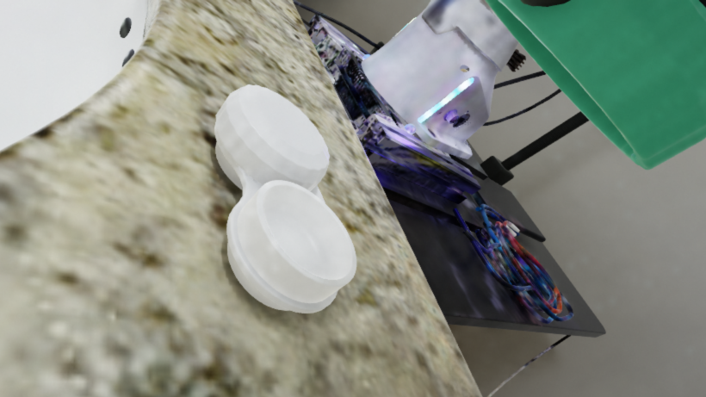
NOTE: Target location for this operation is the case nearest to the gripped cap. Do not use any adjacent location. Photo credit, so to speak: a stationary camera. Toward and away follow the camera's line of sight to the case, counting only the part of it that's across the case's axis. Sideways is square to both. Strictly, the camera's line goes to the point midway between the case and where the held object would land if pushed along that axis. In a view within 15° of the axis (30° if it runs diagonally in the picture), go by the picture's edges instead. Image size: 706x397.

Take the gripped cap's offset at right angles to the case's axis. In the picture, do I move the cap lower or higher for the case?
Move it higher in the picture.
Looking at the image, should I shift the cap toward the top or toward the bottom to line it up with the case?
Shift it toward the top of the image.
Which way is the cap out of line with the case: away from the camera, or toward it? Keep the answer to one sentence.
It is out of line toward the camera.
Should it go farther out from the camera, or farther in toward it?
Farther out from the camera, 5.4 mm.
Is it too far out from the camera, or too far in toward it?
Too far in toward the camera, 5.4 mm.
